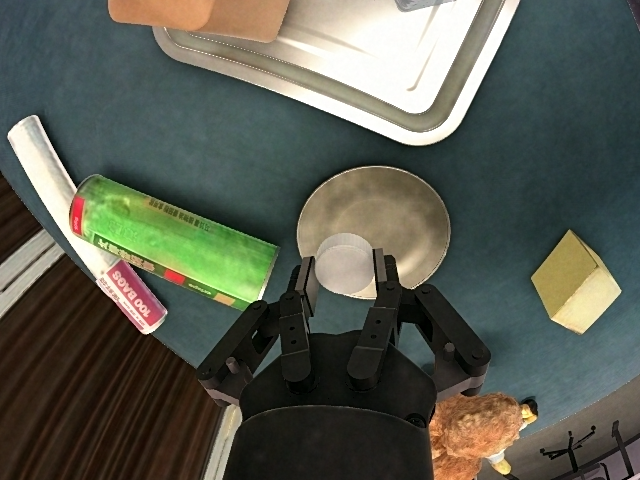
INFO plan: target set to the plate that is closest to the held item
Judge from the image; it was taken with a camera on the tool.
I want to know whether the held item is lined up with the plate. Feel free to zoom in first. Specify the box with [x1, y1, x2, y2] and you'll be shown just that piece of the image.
[200, 10, 570, 380]
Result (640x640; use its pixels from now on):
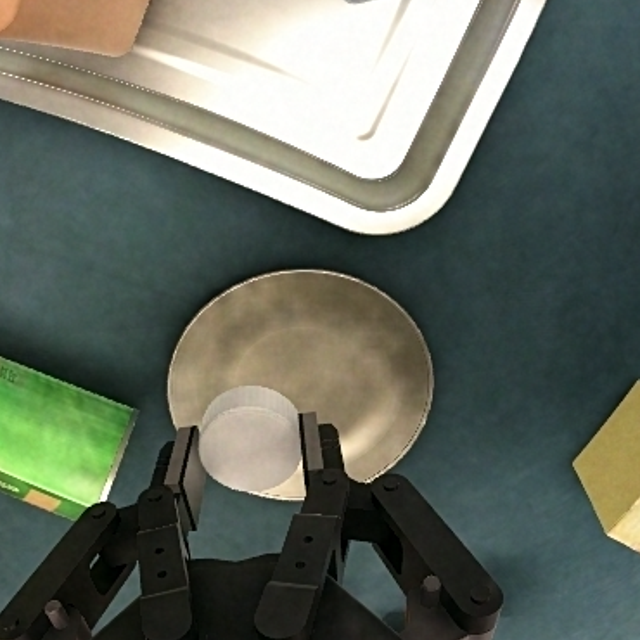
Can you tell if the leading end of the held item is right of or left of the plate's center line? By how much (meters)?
0.0220 m left
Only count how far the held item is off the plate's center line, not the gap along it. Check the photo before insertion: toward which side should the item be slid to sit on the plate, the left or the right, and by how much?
The right, 22.0 mm
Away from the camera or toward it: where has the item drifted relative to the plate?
Toward it
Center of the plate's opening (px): (301, 399)
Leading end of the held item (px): (251, 428)
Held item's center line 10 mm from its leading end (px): (250, 443)
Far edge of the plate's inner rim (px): (300, 498)
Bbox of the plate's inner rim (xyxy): [171, 275, 429, 497]
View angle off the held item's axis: 33.6 degrees
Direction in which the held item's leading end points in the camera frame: [0.11, -0.50, 0.86]
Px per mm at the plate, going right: 2.0
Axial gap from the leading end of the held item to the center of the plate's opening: 0.0514 m
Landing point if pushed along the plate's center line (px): (255, 367)
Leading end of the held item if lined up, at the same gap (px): (306, 464)
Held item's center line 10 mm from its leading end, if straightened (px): (251, 443)
